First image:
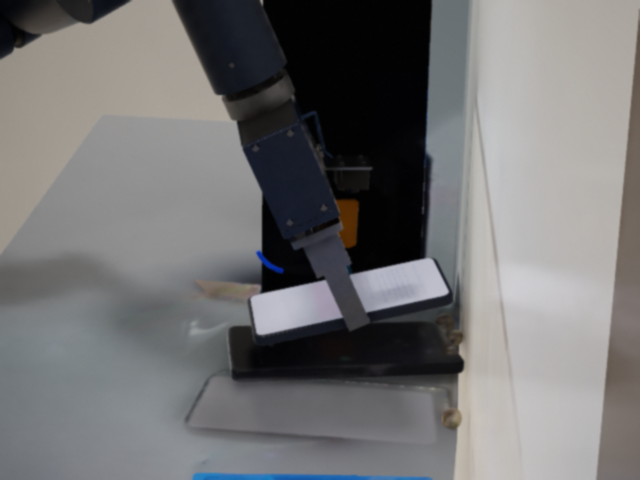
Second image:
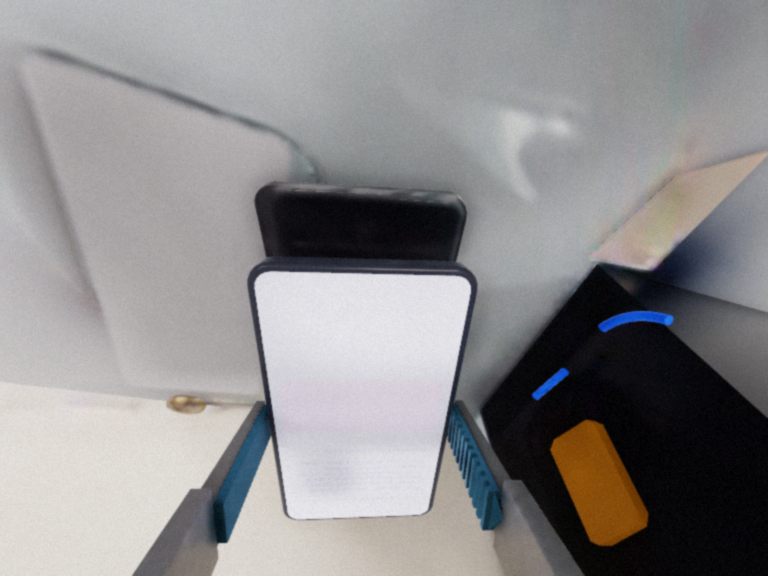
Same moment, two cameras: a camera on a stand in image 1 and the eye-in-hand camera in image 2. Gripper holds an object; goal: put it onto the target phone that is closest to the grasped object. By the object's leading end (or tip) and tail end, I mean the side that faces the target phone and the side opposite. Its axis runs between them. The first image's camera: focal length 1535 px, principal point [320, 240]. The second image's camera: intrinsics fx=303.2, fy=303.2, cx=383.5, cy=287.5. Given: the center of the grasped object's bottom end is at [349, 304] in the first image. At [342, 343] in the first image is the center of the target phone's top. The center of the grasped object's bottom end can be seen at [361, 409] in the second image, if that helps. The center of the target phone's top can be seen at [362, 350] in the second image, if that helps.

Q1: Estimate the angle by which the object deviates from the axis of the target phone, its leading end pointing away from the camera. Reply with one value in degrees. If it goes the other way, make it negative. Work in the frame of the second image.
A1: 12
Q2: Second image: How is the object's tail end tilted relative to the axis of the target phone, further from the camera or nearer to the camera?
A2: nearer
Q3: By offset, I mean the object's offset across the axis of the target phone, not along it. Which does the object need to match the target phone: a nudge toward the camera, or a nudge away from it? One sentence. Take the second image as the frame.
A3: It needs a nudge toward the camera.
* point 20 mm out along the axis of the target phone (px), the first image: [343, 320]
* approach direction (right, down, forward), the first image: [-0.02, 0.94, 0.35]
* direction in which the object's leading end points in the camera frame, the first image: [0.18, 0.91, 0.37]
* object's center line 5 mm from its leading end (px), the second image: [361, 418]
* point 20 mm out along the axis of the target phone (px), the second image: [361, 381]
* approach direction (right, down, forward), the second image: [-0.05, -0.61, 0.79]
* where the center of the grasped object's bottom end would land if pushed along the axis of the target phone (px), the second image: [362, 355]
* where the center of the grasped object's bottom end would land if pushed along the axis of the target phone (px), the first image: [348, 343]
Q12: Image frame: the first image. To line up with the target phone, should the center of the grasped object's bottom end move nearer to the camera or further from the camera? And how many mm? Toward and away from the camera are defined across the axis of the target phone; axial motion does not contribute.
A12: nearer, 1 mm
